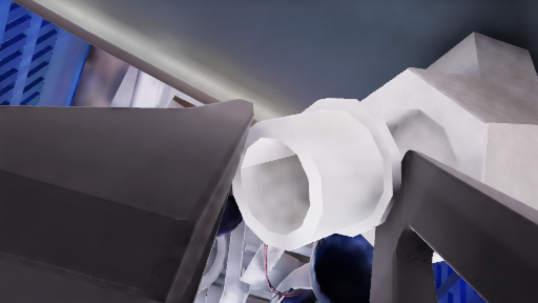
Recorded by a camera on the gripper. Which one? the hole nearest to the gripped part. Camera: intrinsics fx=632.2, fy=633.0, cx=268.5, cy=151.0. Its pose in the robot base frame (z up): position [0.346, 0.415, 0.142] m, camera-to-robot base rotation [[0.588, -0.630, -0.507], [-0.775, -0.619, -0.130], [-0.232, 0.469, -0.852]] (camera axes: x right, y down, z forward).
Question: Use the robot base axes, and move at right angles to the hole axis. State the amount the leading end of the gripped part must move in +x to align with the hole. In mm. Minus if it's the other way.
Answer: -3.0
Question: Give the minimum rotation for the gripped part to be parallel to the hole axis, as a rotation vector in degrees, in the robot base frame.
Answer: [-8, 3, -4]
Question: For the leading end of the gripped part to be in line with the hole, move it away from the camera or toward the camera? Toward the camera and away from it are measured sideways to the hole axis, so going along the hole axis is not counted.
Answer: away
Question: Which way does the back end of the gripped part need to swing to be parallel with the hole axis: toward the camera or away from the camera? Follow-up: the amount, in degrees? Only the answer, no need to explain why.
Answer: 0.8° away
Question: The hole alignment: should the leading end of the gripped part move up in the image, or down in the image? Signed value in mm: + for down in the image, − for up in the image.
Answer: +1.2
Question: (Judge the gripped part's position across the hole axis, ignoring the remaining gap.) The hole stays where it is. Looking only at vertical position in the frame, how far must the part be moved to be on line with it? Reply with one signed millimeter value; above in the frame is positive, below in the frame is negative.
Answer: -1.2 mm
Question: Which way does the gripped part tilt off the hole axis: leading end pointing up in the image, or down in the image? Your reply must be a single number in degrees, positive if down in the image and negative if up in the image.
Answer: -9.6
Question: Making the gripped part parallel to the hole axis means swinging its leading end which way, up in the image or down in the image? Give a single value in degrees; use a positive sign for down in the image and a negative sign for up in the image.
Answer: +9.6
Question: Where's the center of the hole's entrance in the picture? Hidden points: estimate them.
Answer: (401, 169)
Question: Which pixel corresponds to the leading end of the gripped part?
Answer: (344, 165)
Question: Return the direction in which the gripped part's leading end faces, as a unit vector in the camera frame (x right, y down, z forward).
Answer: [0.72, -0.17, 0.67]
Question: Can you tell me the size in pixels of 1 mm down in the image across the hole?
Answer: 5.1
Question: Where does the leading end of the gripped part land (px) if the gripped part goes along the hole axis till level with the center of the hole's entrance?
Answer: (413, 163)
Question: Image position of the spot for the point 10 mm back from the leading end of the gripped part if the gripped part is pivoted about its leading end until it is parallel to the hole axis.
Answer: (303, 166)
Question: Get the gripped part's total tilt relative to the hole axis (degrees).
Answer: 9.6
